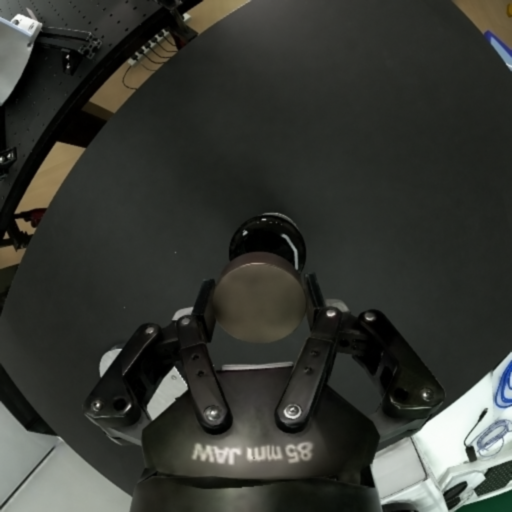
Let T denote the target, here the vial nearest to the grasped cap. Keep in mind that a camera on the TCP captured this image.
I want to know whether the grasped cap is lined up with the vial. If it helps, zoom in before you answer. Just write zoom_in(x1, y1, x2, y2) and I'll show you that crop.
zoom_in(180, 160, 380, 360)
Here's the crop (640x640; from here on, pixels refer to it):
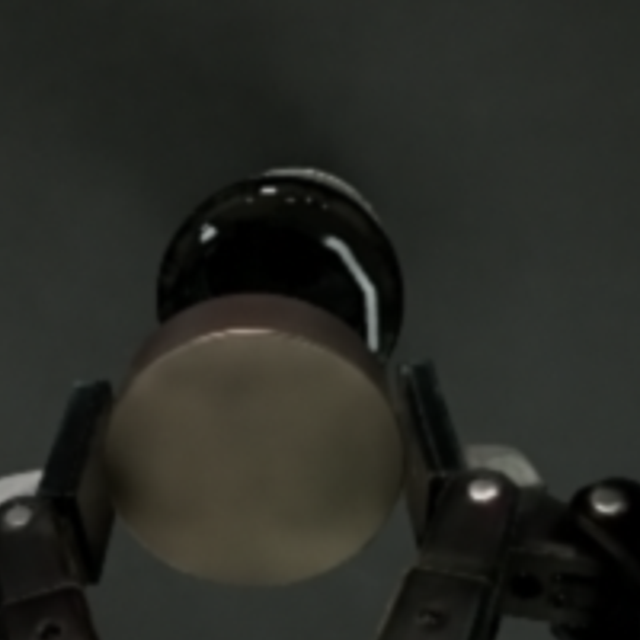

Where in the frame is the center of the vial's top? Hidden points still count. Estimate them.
(270,324)

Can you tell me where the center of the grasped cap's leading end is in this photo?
(255,422)

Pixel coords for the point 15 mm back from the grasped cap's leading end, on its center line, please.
(253,463)

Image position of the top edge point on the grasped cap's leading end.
(255,292)

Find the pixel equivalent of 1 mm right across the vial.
4.5

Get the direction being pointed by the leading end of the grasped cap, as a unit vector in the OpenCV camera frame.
[0.03, -0.37, 0.93]

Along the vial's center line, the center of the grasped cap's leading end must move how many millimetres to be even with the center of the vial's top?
Unclear from nearly end-on: roughly 14 to 34 mm. A side view would settle it.

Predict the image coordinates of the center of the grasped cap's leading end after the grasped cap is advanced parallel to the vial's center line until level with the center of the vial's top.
(266,386)

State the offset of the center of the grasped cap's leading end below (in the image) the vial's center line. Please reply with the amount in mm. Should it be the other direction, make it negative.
14.3

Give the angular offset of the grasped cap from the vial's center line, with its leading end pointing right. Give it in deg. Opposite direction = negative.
-4

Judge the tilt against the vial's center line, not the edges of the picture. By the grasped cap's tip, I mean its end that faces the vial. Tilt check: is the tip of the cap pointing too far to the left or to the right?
left

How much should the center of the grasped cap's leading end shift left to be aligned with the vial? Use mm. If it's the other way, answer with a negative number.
-0.9

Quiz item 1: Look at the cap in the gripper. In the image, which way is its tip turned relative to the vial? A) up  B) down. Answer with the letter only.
A

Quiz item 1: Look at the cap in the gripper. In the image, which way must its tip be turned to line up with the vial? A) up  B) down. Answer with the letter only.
B
